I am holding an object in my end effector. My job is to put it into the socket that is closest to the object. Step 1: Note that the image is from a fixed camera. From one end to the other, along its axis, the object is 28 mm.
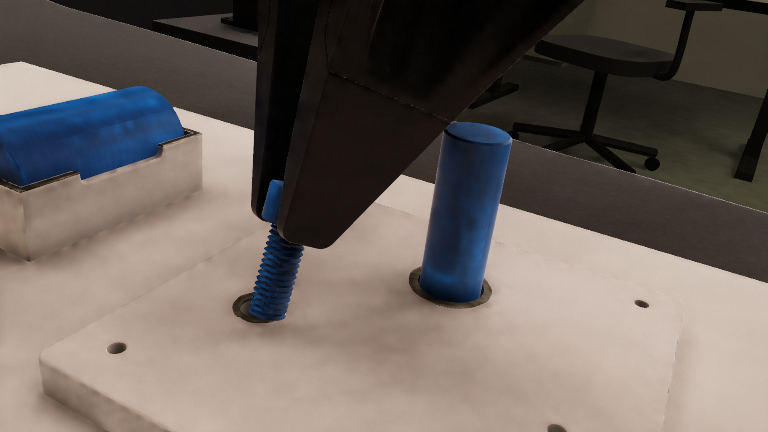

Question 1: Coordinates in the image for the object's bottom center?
(266,313)
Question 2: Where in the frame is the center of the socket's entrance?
(260,307)
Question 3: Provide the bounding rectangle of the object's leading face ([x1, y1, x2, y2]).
[247, 306, 285, 321]
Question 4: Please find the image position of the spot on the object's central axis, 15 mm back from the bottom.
(284,247)
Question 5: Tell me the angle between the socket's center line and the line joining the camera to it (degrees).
56°
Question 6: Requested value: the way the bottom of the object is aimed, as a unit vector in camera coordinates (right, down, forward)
[-0.27, 0.95, 0.13]
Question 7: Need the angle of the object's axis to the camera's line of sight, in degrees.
72°
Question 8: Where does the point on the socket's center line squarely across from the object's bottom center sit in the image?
(260,292)
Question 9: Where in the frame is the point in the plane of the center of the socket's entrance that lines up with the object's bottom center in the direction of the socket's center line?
(265,329)
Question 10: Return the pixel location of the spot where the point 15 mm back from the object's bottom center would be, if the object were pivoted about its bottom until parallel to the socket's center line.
(269,252)
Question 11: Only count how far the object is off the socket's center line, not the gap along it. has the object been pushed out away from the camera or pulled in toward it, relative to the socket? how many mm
pulled in toward the camera, 8.5 mm
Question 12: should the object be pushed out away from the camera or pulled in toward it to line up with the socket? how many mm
pushed out away from the camera, 8.5 mm
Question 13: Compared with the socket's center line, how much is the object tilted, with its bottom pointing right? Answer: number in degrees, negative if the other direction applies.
-12
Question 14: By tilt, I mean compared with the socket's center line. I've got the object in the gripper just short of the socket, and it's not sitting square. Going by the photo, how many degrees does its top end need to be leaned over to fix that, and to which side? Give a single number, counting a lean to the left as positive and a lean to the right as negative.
12°
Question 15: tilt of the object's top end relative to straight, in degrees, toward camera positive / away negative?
-16°
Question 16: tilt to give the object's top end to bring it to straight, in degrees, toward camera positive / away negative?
+16°
